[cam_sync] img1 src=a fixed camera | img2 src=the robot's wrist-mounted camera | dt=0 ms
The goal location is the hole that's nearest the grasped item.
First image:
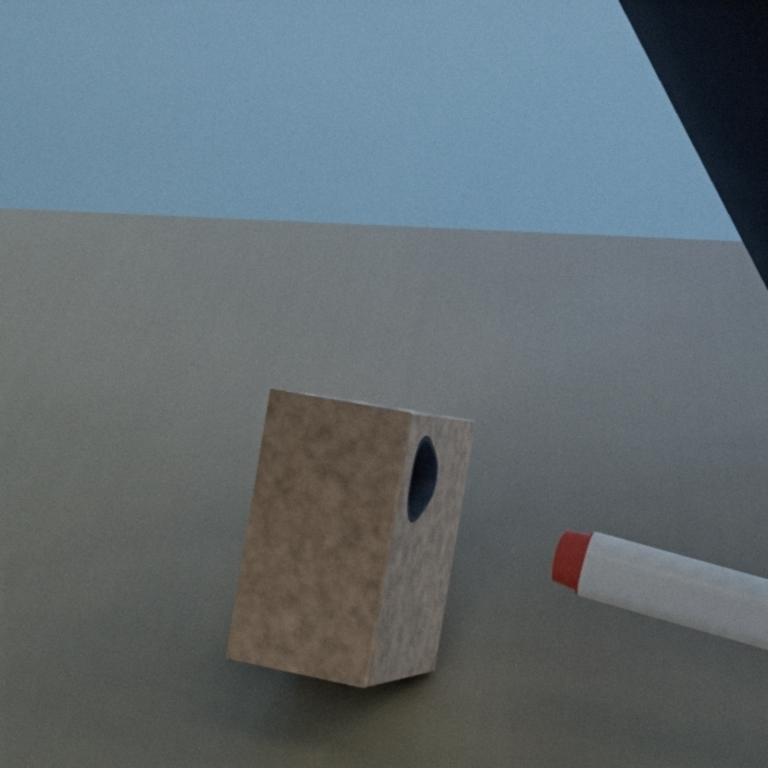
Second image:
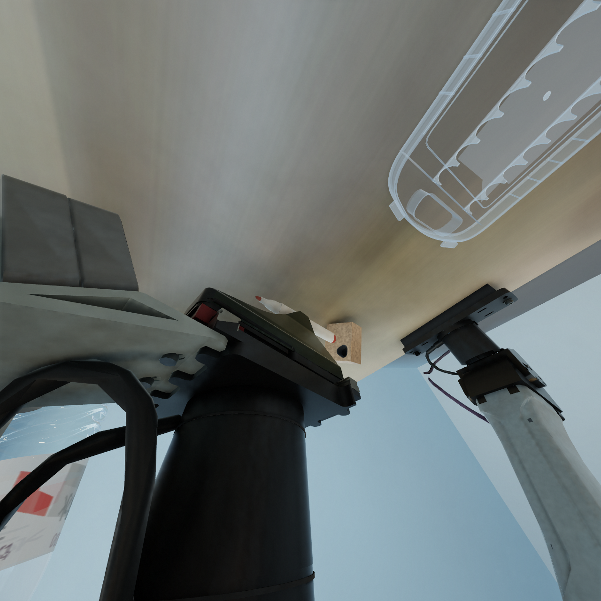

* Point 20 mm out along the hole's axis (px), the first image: (519, 496)
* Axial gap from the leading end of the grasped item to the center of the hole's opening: 30.3 mm
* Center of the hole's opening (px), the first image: (422, 479)
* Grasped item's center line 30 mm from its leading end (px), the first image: (711, 598)
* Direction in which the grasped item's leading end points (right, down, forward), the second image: [0.67, 0.44, 0.59]
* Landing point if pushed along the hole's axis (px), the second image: (345, 344)
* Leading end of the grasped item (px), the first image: (557, 554)

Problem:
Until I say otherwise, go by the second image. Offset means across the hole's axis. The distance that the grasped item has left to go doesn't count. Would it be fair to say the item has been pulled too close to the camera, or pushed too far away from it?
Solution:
pulled

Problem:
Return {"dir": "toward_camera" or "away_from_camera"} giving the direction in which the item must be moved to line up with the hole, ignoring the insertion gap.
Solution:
{"dir": "away_from_camera"}
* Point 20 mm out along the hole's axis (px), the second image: (334, 348)

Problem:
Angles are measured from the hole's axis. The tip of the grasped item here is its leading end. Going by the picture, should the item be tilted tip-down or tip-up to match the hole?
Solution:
tip-up

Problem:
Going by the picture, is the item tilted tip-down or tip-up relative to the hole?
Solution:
tip-down
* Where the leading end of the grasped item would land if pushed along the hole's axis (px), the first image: (408, 526)
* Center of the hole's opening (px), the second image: (342, 351)
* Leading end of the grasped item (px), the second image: (333, 339)

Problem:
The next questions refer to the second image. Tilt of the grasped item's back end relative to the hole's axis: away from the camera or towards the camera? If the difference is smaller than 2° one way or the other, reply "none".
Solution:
Away
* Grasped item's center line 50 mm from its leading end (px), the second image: (307, 325)

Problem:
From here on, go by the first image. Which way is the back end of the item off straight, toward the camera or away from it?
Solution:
Away from the camera, by 3°.

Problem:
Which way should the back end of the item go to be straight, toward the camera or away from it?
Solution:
Toward the camera, by 3°.
